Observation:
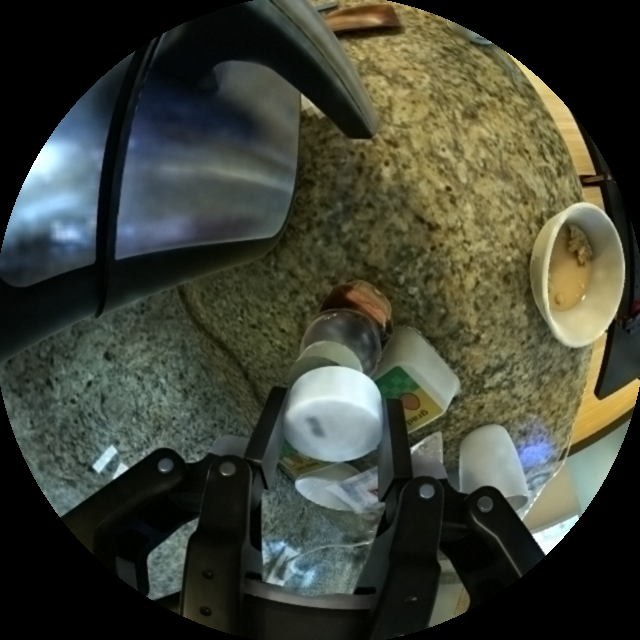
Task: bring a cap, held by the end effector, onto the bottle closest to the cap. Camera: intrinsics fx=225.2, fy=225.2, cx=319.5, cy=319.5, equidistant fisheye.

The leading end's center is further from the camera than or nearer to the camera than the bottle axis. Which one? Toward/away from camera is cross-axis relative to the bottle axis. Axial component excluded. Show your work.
Leading end at (335, 403), bottle at (321, 387)
Gap along the axis ≈ 9.5 mm
Pushed straight on, it lands at (340, 391)
Its miss has a component of 5.0 px nearer to the camera
Scale that way ≈ 1.52 px/mm
Offset = 5.0 / 1.52 = 3.3 mm
=> Nearer
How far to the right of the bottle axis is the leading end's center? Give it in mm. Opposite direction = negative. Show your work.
Leading end at (335, 403), bottle at (321, 387)
Gap along the axis ≈ 9.5 mm
Pushed straight on, it lands at (340, 391)
Its miss has a component of 19.1 px to the right
Scale that way ≈ 2.06 px/mm
Offset = 19.1 / 2.06 = 9.3 mm
=> 9.3
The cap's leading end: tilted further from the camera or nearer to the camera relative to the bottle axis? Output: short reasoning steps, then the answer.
Leading end at (335, 403)
10 mm back along its center line: (333, 419)
If it were straight, that would be at (328, 419)
The difference has a component of 1.4 px nearer to the camera
At about 1.57 px/mm, that's 1.4 / 1.57 = 0.9 mm
Its back end leans asin(0.9 / 10) = 5° that way, so its leading end points further from the camera
=> Further
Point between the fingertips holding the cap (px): (335, 408)
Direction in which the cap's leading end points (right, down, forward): [0.11, -0.35, 0.93]
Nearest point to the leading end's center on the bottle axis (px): (314, 399)
